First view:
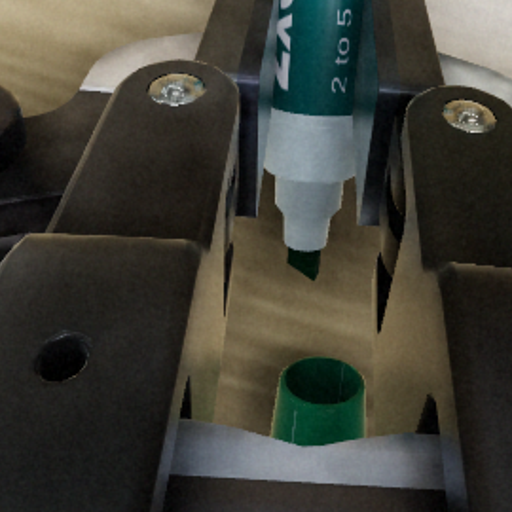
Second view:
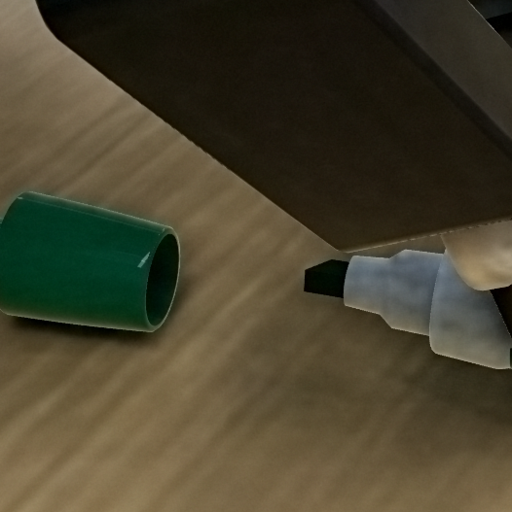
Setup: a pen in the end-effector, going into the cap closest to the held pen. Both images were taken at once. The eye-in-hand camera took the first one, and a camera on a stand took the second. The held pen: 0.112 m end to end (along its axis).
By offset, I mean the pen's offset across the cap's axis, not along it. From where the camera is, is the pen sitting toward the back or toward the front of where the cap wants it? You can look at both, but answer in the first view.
front

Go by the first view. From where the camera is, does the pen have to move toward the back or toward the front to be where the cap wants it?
back

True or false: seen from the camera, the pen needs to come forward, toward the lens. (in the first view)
False

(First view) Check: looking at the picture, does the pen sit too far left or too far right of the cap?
Too far left
